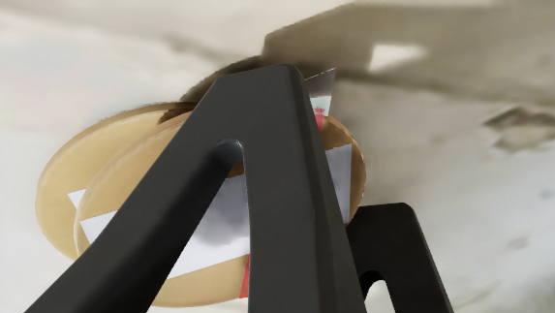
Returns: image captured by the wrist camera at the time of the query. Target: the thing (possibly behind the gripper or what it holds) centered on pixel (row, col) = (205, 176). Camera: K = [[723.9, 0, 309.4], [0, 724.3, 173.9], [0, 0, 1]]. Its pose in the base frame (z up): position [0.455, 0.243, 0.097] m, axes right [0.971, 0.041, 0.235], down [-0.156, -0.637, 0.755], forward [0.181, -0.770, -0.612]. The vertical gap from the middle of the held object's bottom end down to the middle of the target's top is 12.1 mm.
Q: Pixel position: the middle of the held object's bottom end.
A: (226, 212)

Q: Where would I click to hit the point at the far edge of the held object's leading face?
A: (238, 291)

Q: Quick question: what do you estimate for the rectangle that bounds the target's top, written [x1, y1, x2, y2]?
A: [35, 109, 304, 279]

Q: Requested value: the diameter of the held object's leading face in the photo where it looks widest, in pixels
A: 299

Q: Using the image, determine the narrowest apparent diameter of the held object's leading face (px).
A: 185

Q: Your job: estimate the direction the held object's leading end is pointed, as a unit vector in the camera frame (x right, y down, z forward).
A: [-0.34, -0.71, 0.62]

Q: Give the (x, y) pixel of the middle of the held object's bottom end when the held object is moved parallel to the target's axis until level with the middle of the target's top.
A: (216, 164)

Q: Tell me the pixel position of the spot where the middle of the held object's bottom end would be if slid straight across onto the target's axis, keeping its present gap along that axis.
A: (184, 252)

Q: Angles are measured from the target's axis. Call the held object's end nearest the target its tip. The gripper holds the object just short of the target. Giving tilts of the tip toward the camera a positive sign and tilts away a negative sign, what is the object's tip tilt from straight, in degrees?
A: -2.1°

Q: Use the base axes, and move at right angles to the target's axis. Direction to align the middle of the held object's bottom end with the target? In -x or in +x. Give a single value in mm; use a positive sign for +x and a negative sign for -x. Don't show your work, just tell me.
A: -9.1

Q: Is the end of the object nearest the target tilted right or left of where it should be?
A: left

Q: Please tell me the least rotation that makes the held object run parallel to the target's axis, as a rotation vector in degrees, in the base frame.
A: [2, -6, 0]

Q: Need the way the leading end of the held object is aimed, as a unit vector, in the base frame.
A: [-0.11, -0.04, -0.99]

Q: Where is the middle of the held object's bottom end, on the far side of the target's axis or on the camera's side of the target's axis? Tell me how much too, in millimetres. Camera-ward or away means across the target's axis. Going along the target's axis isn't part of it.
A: 10.7 mm to the camera's side
